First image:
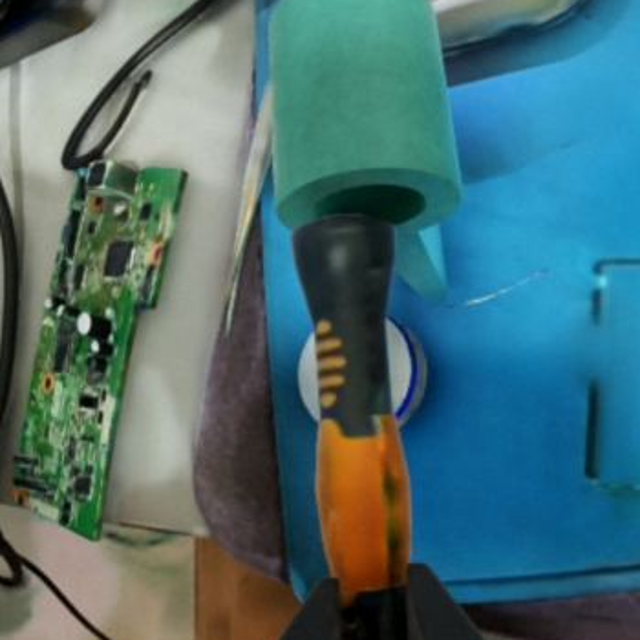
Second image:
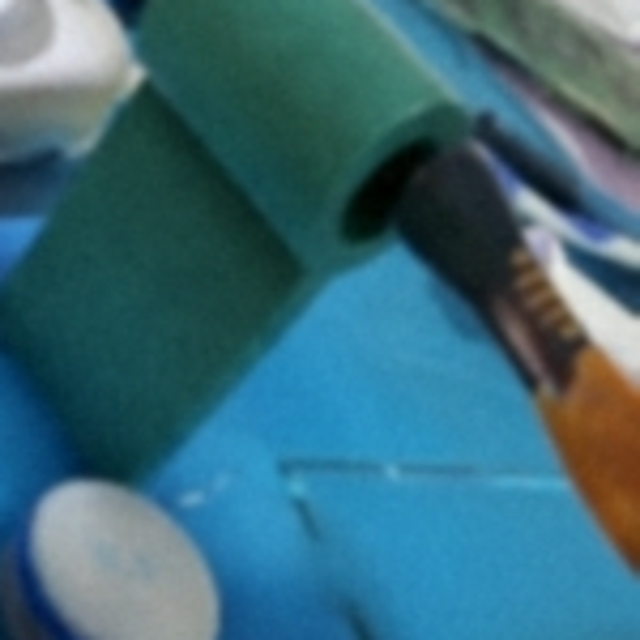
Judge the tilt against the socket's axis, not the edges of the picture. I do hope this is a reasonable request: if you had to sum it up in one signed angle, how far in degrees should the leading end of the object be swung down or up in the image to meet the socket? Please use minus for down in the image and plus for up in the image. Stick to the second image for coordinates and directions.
-3°
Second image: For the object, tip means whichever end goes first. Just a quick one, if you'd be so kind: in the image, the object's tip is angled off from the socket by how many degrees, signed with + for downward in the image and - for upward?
-3°
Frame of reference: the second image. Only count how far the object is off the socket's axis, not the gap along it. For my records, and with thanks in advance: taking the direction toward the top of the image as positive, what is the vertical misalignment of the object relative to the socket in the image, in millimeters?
+5.5 mm
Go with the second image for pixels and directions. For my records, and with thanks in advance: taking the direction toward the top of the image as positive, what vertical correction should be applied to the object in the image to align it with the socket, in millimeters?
-5.5 mm
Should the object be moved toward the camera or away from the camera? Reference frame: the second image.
away from the camera
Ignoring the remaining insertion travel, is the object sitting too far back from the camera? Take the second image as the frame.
No.
